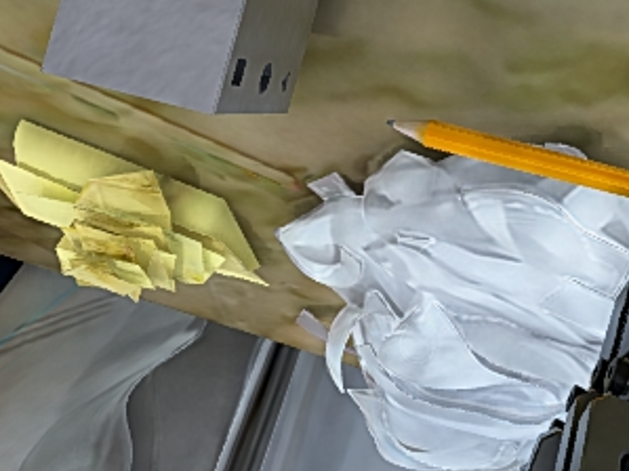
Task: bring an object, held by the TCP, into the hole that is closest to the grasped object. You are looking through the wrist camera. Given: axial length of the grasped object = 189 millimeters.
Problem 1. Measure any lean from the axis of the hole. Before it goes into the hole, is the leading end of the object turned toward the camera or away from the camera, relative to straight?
away
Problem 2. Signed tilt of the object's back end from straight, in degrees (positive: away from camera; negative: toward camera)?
-7°
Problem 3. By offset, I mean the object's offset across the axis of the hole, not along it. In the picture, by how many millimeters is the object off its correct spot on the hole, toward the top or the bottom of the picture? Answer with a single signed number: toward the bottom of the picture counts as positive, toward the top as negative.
+2.9 mm
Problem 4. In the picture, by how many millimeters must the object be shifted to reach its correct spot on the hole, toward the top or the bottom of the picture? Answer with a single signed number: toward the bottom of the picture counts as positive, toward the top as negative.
-2.9 mm
